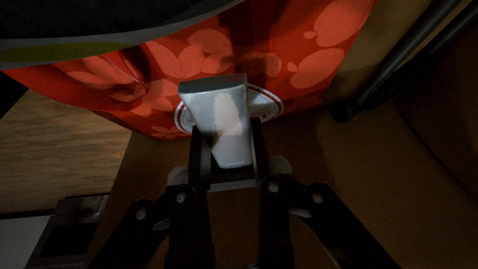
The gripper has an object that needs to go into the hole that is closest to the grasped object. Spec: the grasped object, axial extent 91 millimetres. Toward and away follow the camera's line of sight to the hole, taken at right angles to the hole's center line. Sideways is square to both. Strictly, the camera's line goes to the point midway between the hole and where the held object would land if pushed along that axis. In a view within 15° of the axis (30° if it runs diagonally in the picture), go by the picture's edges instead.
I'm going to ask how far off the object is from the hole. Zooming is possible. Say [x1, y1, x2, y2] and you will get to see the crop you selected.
[140, 70, 300, 230]
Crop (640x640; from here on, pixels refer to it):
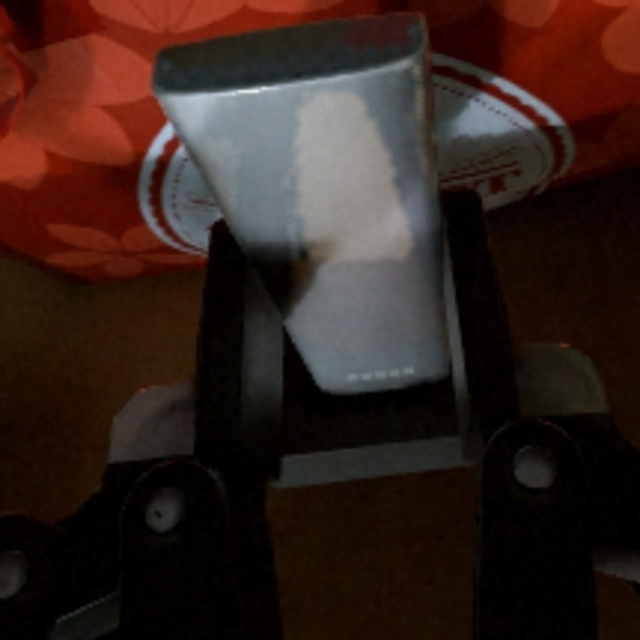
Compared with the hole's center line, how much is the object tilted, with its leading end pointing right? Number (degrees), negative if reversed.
-1
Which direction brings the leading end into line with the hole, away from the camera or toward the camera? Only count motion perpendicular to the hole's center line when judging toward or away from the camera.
toward
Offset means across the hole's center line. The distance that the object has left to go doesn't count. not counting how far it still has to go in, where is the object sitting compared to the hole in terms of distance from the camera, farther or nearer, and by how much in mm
farther, 1 mm
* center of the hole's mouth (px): [365, 386]
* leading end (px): [383, 370]
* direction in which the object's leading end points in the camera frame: [0.10, 0.53, 0.84]
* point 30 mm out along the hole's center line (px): [341, 329]
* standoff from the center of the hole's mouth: 2 mm
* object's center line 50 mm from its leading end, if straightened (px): [344, 252]
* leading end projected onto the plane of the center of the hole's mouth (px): [384, 373]
